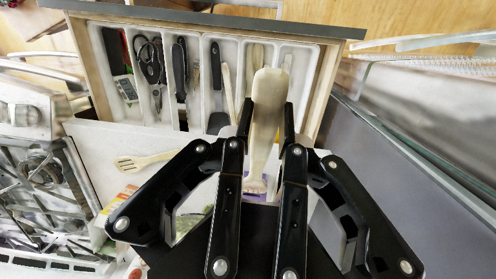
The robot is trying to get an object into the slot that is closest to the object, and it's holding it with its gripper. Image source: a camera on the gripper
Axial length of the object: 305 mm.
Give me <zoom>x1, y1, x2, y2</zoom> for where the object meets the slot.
<zoom>200, 140, 300, 240</zoom>
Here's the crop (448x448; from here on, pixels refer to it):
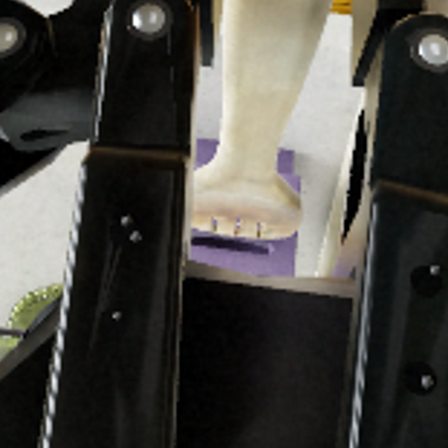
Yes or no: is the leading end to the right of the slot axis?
yes
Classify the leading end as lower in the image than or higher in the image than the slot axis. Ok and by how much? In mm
1.5 mm higher
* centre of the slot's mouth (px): (222, 240)
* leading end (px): (236, 233)
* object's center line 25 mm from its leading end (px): (238, 220)
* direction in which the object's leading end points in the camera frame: [-0.02, 0.49, 0.87]
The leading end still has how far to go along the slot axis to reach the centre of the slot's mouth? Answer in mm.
Hard to tell from nearly end-on: probably 0 to 35 mm. A side view would help.
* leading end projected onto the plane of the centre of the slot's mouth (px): (235, 237)
